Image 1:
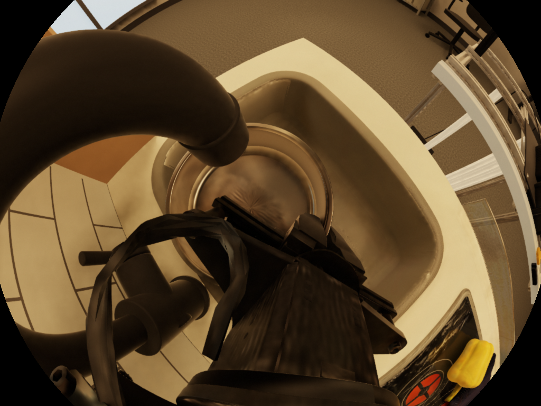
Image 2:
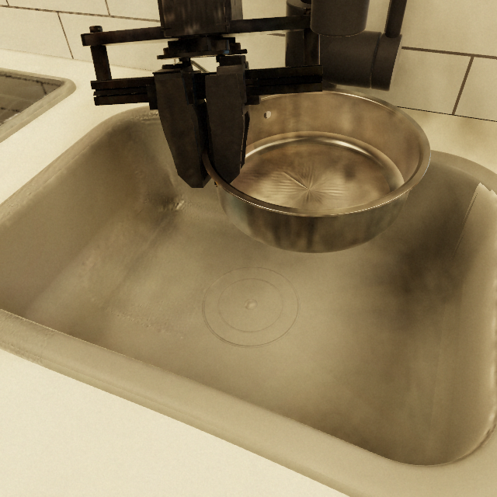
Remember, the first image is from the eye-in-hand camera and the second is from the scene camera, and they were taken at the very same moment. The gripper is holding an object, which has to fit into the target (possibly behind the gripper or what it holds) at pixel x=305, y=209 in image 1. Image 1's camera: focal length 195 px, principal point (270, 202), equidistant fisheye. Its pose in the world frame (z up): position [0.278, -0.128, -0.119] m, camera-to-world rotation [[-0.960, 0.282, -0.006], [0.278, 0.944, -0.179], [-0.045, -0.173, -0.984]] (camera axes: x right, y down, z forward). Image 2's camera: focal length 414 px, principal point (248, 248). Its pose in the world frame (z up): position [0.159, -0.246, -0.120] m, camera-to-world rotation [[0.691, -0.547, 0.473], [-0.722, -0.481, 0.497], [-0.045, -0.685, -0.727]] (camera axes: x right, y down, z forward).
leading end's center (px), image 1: (250, 208)
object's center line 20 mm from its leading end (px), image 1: (246, 203)
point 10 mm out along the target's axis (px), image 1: (307, 207)
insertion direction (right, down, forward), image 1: [0.04, 0.17, 0.98]
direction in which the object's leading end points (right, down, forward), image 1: [0.03, 0.17, 0.98]
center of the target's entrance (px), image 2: (241, 219)
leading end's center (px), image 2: (309, 191)
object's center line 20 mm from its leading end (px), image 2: (311, 156)
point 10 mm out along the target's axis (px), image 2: (240, 203)
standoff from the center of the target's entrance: 1 mm
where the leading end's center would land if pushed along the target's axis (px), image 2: (308, 193)
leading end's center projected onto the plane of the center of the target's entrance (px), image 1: (250, 208)
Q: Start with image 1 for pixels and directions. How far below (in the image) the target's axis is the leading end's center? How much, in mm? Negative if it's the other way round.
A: -1
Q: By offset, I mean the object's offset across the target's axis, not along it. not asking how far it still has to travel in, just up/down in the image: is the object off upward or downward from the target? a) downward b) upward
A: b
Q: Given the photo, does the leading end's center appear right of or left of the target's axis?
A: left
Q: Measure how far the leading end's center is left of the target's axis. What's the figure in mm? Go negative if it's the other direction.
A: 38
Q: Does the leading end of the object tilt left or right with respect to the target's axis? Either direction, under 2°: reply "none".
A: none
